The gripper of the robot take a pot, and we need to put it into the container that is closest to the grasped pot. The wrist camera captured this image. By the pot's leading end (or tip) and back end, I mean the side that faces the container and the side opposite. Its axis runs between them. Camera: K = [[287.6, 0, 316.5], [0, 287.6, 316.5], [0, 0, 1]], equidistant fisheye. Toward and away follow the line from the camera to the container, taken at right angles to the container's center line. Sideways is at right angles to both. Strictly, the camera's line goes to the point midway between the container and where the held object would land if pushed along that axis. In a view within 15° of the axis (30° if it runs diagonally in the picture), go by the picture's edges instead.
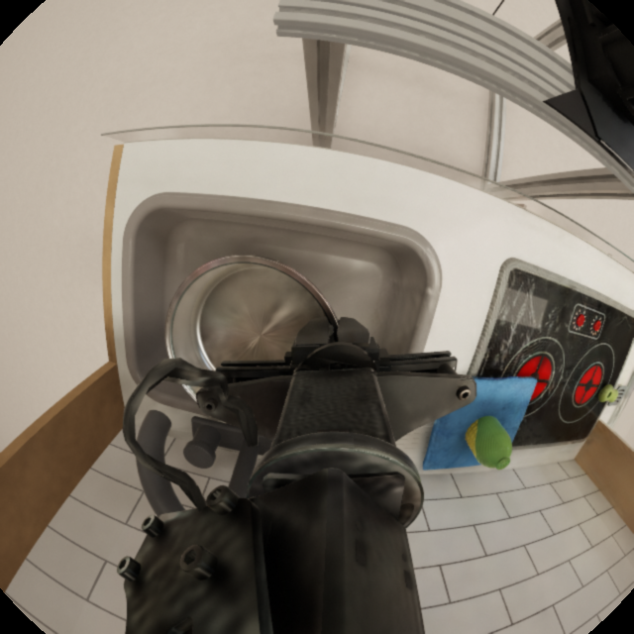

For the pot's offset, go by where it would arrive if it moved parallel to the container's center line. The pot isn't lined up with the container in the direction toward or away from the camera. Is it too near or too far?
Too near

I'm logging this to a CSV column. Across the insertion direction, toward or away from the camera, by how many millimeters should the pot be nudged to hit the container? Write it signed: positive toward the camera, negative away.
-12.1

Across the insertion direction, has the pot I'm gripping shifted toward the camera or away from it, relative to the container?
It has shifted toward the camera.

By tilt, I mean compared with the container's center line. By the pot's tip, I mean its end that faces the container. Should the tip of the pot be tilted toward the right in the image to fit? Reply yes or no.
no

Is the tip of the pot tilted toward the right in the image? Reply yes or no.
yes
